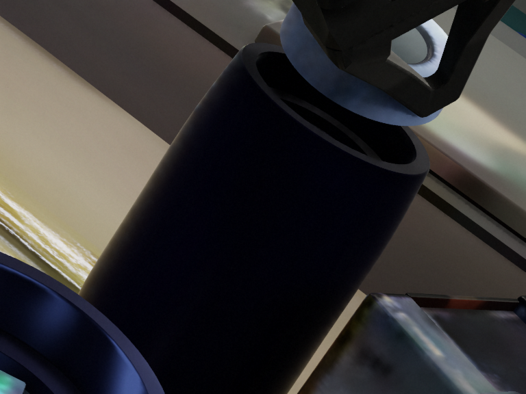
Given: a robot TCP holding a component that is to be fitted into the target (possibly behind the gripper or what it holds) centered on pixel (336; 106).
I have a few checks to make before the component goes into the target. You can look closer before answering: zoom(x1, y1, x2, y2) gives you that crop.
zoom(190, 0, 480, 290)
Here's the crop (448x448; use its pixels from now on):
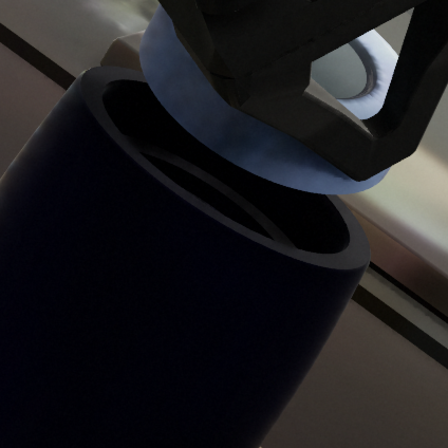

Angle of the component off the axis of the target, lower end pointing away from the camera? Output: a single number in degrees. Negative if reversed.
14

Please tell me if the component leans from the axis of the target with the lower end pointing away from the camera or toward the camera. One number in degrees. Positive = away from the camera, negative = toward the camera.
14

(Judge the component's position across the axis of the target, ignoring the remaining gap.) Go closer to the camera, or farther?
Closer.

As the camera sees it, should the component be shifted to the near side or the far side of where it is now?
the near side

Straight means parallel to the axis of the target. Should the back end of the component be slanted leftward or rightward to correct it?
It should be slanted rightward.

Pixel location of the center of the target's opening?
[226, 164]

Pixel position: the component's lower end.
[267, 100]

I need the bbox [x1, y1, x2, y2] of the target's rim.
[103, 81, 347, 252]

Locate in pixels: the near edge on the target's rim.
[202, 201]

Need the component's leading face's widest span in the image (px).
280 px

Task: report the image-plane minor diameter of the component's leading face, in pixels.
136 px

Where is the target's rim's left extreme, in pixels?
[106, 85]

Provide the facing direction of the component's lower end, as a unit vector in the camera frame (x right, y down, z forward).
[-0.40, 0.71, 0.58]

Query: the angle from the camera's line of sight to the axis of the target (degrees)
73 degrees

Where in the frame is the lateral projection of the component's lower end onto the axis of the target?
[266, 104]

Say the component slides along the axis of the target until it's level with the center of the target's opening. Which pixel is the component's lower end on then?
[228, 159]
